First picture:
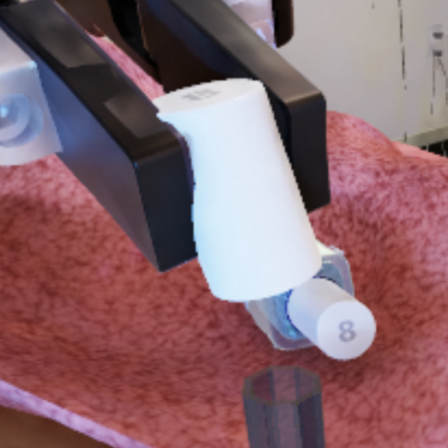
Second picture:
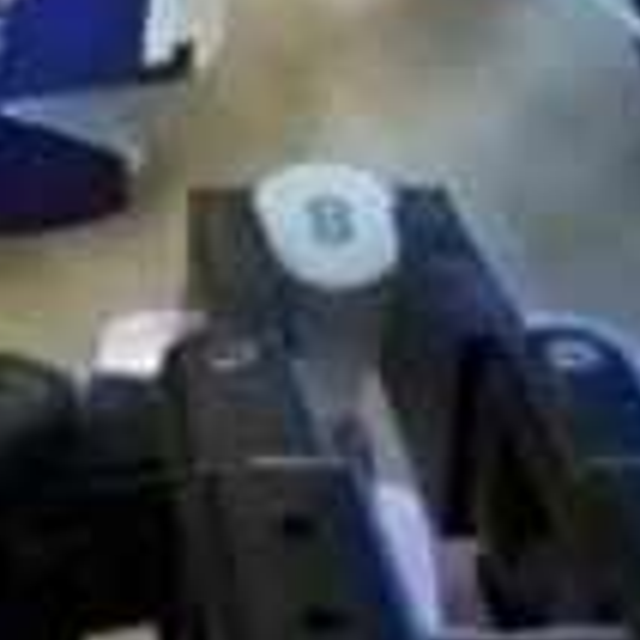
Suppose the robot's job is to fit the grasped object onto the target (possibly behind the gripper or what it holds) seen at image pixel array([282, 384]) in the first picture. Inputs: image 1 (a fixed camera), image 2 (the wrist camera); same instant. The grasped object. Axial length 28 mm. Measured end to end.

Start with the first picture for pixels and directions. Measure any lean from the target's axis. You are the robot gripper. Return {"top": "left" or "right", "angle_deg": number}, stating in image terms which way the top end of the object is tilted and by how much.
{"top": "left", "angle_deg": 13}

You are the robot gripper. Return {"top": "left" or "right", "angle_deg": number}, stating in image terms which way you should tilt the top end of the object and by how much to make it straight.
{"top": "right", "angle_deg": 13}

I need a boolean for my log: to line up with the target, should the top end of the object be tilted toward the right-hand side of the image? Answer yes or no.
yes

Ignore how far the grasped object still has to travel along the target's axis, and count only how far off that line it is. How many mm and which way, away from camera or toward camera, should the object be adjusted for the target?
2.7 mm toward the camera.

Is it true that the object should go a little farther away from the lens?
No
